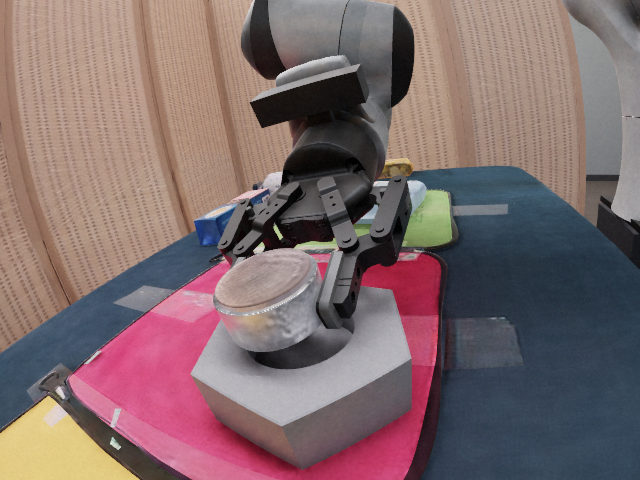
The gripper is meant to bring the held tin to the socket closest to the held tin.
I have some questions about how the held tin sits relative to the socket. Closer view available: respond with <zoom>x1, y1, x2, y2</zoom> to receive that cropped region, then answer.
<zoom>190, 220, 420, 450</zoom>
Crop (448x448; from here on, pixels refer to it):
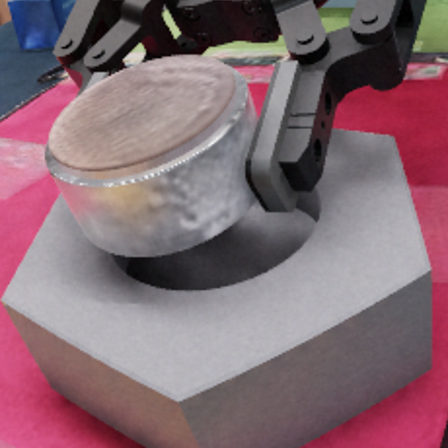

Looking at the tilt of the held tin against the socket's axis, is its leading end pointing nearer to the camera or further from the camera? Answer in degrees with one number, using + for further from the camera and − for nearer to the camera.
4

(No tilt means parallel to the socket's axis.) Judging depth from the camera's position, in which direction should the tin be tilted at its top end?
Away from the camera's position

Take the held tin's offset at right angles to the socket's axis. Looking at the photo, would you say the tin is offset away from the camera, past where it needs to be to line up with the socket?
Yes

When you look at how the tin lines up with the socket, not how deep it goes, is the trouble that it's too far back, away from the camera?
Yes

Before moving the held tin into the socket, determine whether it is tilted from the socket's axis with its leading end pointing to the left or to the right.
Right

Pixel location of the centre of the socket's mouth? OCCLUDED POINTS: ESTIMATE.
(212, 216)

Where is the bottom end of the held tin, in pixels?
(173, 184)

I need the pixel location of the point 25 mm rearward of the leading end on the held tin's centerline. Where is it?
(142, 114)

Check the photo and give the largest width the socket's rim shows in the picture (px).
216 px

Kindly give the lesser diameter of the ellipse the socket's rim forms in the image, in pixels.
124 px

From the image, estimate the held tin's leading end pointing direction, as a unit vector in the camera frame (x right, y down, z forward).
[0.27, 0.87, 0.41]

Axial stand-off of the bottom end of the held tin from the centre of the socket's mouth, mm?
12 mm

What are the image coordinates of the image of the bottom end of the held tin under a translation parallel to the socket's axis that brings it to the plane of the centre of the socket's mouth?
(182, 217)

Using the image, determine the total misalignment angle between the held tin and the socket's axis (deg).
7 degrees
